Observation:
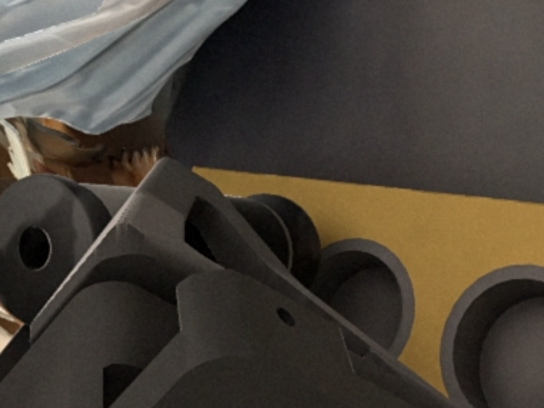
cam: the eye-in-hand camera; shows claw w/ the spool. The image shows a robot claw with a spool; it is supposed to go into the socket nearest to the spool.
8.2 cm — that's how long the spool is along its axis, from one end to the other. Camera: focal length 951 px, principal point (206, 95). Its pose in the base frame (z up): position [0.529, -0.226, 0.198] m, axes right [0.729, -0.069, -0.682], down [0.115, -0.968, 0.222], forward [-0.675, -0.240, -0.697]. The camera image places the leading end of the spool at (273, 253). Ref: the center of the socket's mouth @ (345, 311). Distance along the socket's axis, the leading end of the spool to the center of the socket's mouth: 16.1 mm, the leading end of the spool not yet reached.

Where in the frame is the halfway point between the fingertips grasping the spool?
(142, 226)
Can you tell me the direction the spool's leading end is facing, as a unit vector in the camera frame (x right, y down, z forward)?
[0.58, 0.14, 0.80]
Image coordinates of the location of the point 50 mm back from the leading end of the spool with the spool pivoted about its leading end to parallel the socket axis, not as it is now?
(140, 178)
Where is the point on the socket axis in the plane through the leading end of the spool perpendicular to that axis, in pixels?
(309, 292)
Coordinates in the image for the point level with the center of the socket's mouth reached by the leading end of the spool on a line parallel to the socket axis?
(309, 273)
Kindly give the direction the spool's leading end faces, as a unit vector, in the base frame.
[-0.10, -0.37, -0.92]
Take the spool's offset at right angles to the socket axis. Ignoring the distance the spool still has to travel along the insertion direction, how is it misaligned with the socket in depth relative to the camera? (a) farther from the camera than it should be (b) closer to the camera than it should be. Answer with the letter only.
a
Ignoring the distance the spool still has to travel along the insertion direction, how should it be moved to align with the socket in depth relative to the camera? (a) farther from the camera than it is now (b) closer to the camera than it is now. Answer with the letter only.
b
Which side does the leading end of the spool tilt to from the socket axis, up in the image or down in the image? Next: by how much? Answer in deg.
Up, 15°
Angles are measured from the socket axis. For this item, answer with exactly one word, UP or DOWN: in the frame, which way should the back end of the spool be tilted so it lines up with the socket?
UP
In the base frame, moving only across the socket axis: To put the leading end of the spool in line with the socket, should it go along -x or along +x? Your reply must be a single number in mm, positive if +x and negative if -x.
14.5
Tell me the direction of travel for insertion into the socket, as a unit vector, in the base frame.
[0.06, -0.62, -0.78]
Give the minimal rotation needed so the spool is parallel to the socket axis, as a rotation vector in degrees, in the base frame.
[-16, -8, 5]
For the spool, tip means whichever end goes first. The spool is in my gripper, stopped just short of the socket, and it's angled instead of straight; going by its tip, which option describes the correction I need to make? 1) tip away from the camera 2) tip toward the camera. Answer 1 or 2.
2
